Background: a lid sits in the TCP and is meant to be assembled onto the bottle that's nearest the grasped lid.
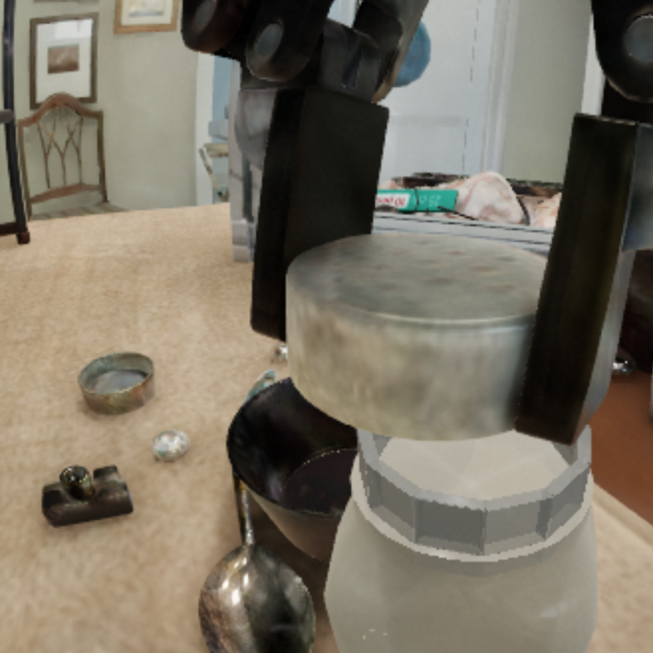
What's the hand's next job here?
Shift the lid 8 mm right and 4 mm toward the camera. Then push it straight on.
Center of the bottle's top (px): (475, 428)
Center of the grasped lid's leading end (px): (427, 367)
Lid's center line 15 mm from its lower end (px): (434, 270)
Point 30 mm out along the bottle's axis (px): (490, 232)
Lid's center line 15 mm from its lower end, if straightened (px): (430, 271)
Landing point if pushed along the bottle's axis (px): (426, 411)
